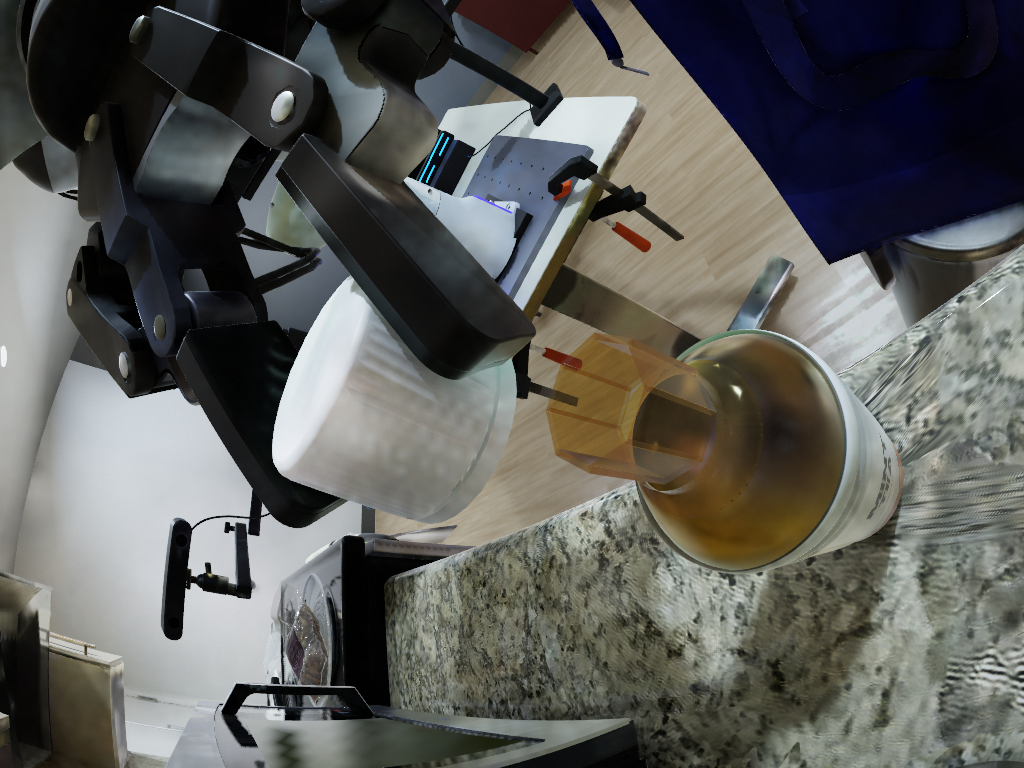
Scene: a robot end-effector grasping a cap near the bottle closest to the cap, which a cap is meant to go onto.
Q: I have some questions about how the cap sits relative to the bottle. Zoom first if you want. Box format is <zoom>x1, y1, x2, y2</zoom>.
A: <zoom>190, 168, 790, 768</zoom>
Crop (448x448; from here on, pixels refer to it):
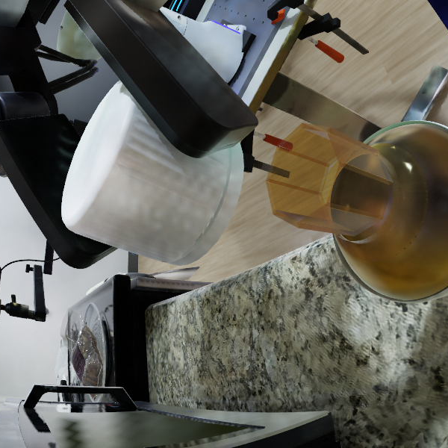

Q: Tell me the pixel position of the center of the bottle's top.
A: (300, 173)

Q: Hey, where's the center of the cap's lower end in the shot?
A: (193, 194)

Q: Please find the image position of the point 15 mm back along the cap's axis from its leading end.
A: (133, 168)

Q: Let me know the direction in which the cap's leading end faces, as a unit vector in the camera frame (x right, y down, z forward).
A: [0.71, 0.38, 0.59]

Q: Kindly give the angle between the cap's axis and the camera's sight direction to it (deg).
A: 59

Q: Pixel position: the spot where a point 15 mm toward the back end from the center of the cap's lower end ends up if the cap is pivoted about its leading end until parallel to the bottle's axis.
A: (127, 179)

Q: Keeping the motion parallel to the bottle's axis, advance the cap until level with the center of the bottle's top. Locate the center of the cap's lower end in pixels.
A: (277, 211)

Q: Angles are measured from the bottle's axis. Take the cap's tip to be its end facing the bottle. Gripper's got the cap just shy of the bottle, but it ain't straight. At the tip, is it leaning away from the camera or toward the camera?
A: Away

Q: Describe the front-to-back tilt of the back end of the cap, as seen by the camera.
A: Leaning toward the camera

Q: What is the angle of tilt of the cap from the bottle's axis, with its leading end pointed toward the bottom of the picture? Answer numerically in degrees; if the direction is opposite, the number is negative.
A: +9

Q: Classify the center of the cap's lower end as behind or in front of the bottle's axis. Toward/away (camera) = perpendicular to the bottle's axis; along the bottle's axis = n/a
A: Behind

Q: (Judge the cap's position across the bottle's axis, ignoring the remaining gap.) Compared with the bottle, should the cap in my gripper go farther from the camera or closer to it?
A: It should go closer to the camera.

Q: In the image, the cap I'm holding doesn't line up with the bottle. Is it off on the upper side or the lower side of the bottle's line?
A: lower
